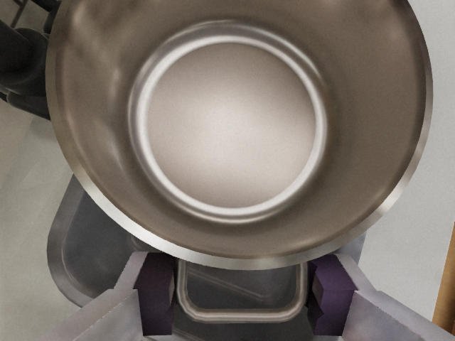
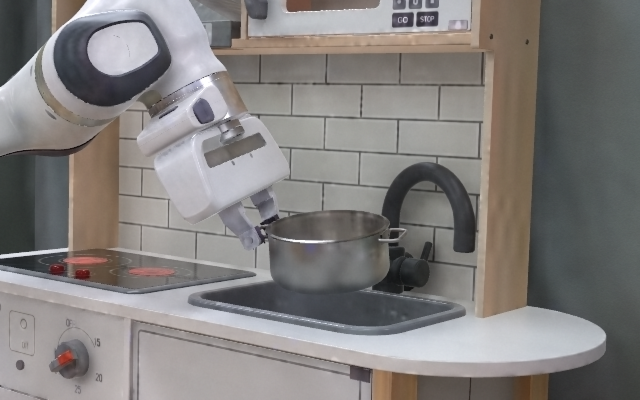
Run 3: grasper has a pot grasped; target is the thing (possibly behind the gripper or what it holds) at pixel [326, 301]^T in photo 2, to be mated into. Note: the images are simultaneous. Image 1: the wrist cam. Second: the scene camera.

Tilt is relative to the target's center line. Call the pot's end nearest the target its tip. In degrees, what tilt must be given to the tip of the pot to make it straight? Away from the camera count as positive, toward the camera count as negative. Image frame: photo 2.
-9°
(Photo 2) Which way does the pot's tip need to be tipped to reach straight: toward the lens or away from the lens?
Toward the lens, by 9°.
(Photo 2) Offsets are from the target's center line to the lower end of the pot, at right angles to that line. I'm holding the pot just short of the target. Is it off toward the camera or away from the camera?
It's off toward the camera.
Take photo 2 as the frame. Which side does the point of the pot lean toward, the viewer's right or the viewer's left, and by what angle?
The viewer's right, 5°
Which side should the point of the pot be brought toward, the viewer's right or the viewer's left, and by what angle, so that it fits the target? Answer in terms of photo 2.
The viewer's left, 5°
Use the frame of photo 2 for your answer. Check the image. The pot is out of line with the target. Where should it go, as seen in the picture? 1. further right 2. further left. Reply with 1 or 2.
2
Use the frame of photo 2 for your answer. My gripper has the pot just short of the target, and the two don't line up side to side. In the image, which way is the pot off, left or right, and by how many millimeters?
Right, 4 mm
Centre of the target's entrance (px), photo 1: (227, 144)
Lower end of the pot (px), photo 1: (233, 122)
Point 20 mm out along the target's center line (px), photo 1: (224, 134)
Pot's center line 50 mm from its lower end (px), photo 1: (248, 76)
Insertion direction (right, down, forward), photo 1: [0.10, 0.16, 0.98]
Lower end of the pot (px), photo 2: (330, 279)
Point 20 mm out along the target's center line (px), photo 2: (326, 281)
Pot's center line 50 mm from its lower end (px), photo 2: (327, 230)
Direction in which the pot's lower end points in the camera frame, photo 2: [0.06, 0.97, 0.23]
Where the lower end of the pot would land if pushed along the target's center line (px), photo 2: (329, 302)
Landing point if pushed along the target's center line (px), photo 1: (235, 135)
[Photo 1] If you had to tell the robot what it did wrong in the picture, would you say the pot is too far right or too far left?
I'd say it's too far right.
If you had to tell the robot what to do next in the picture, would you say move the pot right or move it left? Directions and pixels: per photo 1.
I'd say move it left.
